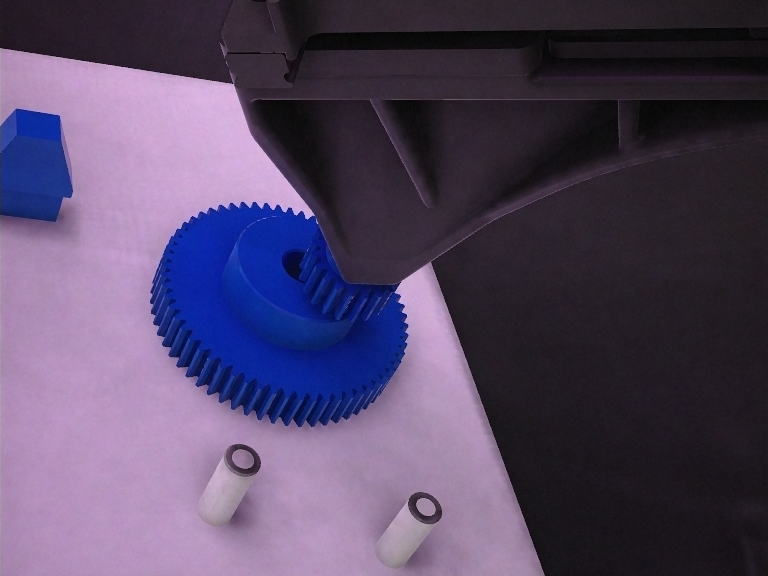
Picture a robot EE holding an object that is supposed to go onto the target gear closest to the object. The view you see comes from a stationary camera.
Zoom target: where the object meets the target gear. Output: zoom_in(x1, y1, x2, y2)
zoom_in(170, 130, 480, 440)
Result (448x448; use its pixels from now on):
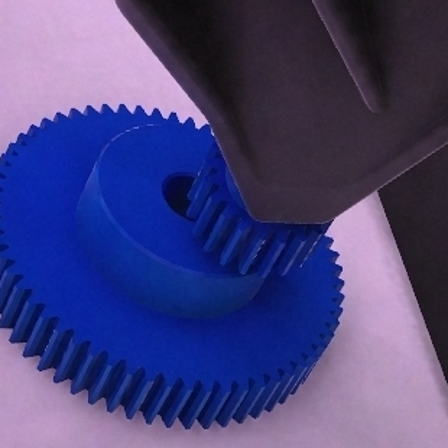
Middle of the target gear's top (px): [194, 196]
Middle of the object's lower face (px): [253, 217]
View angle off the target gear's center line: 48°
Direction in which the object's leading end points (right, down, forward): [-0.32, 0.52, 0.80]
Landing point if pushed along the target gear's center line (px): [241, 238]
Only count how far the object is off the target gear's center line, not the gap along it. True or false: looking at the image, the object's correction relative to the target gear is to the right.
False
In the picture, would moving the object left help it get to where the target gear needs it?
Yes
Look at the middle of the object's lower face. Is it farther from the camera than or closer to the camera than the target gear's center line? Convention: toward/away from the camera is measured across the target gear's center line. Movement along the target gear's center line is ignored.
Closer
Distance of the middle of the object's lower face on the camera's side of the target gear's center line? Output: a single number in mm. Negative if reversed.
3.4
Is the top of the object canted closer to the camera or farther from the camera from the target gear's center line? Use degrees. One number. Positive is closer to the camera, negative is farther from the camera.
12
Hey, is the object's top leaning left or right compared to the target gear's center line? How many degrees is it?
0°
